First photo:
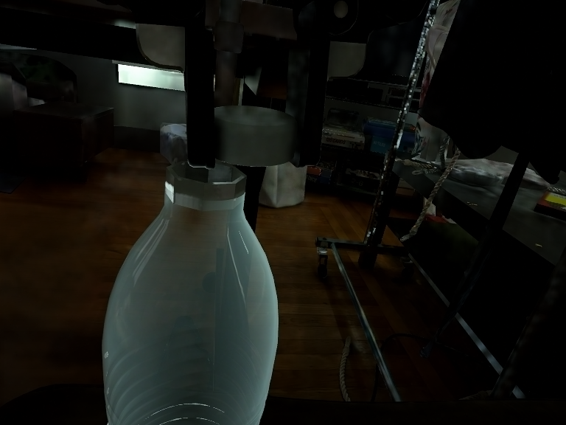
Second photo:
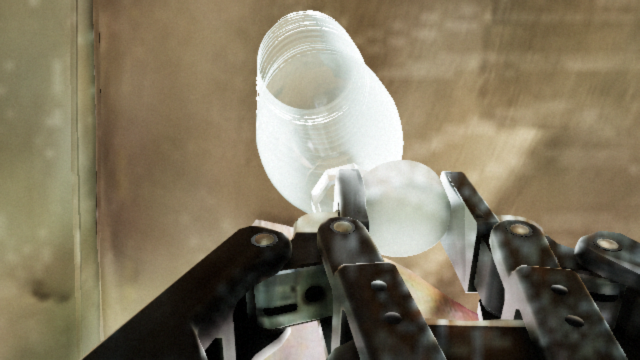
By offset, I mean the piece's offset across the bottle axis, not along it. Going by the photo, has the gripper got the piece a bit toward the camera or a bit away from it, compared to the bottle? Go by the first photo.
A bit away from the camera, 8.1 mm.
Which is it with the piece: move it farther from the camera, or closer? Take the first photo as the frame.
Move it closer to the camera, 8.1 mm.
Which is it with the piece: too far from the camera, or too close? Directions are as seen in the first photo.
Too far from the camera, 8.1 mm.
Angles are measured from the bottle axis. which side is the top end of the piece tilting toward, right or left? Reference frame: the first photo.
left
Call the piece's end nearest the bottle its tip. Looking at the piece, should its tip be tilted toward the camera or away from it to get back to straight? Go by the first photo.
toward
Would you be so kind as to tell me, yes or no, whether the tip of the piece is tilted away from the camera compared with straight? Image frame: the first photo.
Yes
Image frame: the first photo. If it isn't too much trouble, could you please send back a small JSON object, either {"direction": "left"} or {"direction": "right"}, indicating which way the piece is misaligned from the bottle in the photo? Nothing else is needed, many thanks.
{"direction": "right"}
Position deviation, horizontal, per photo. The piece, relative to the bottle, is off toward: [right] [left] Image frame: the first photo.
Right
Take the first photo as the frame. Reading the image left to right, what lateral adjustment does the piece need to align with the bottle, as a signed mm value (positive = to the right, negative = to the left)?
-13.0 mm
